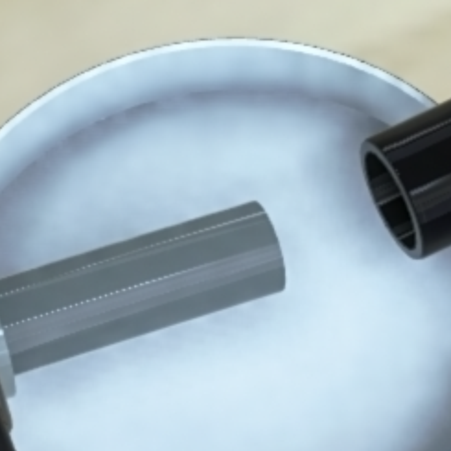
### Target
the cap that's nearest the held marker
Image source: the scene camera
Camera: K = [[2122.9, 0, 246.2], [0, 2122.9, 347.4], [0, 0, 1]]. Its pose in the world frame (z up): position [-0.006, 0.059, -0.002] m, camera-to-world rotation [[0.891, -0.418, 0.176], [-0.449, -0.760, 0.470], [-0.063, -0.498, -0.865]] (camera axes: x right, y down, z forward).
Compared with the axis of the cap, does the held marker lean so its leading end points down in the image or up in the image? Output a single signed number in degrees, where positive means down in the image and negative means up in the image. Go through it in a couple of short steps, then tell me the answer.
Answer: Leading end at (266, 246)
20 mm back along its center line: (64, 310)
If it were straight, that would be at (72, 337)
The difference has a component of 28.1 px up in the image
At about 10.97 px/mm, that's 28.1 / 10.97 = 2.6 mm
Its tail end leans asin(2.6 / 20) = 7° that way, so its leading end points down in the image
Final answer: 7
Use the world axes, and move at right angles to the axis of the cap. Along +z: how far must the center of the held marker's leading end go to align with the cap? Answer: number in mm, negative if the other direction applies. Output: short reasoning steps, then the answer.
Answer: Move down in the image ≈ 1.1 mm, along [0.01, -0.86, -0.51]
Move farther from the camera ≈ 3.0 mm, along [0.01, 0.51, -0.86]
z: 1.1 × -0.51 + 3.0 × -0.86 = -3.1 mm
Final answer: -3.1
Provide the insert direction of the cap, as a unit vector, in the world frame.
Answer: [1.00, 0.00, 0.01]
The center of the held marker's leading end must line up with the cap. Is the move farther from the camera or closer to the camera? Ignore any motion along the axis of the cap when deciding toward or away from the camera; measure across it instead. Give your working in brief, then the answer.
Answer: Leading end at (266, 246), cap at (390, 201)
Gap along the axis ≈ 13.4 mm
Pushed straight in, it lands at (393, 187)
Its miss has a component of 8.3 px closer to the camera
Scale that way ≈ 2.71 px/mm
Offset = 8.3 / 2.71 = 3.1 mm
Final answer: farther
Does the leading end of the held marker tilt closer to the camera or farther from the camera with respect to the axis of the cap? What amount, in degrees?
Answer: farther, 4°
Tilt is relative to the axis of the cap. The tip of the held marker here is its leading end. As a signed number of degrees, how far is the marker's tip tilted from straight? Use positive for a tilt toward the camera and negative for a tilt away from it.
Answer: -4°
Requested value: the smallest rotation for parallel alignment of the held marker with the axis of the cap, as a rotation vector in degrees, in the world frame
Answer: [0, -7, 4]
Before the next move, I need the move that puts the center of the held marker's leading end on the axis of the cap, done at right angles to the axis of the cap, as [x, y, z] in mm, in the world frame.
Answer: [0.0, 0.6, -3.2]
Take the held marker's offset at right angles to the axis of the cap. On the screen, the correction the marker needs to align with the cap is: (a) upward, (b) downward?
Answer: (b) downward
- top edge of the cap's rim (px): (367, 151)
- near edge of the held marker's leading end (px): (278, 241)
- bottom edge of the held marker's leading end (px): (281, 292)
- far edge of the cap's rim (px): (378, 206)
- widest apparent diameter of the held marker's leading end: 95 px
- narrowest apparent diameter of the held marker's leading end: 25 px
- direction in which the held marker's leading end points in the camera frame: [0.92, -0.30, 0.24]
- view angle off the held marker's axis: 75°
